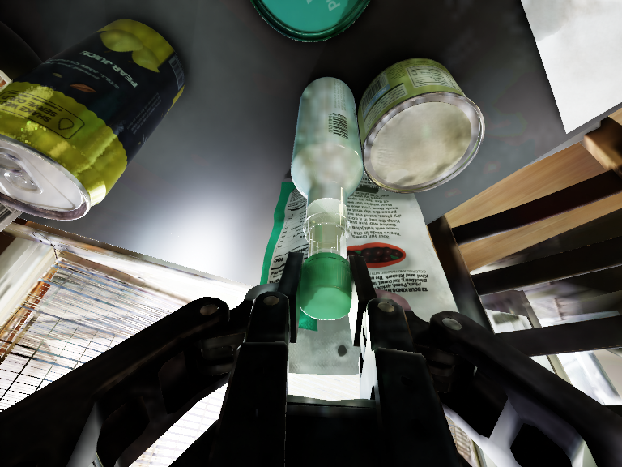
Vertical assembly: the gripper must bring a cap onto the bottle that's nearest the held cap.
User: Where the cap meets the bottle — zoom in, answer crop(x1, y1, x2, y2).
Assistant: crop(280, 230, 380, 330)
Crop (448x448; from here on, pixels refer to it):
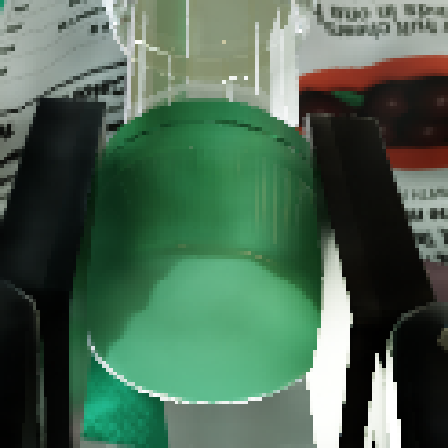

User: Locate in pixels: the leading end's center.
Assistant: (208,183)

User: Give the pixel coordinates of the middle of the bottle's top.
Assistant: (209,130)

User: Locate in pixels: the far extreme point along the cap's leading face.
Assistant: (208,260)

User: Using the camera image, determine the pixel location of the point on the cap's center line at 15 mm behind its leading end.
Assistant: (205,292)

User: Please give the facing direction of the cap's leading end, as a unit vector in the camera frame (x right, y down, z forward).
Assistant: [0.07, -0.60, 0.80]

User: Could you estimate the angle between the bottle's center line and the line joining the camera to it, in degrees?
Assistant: 58°

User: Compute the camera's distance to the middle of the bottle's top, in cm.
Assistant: 13.2 cm

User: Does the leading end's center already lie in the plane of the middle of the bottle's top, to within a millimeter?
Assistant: No

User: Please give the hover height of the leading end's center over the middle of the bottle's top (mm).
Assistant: 7.7 mm

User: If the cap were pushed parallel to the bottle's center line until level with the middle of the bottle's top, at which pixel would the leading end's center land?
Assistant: (208,122)

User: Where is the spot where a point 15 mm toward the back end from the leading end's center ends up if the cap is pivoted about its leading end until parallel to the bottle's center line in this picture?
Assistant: (208,315)

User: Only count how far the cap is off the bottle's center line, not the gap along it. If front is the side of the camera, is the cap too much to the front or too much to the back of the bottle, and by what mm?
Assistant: Too much to the front, 1.6 mm.

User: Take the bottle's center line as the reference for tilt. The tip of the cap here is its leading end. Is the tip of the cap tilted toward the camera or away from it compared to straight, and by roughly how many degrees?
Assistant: Away from the camera, 16°

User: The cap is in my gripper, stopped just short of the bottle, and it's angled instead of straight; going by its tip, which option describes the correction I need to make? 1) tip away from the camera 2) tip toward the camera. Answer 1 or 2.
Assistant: 2

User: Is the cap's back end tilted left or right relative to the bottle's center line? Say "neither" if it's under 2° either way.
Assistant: neither

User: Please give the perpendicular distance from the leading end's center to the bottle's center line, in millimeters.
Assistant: 1.6 mm
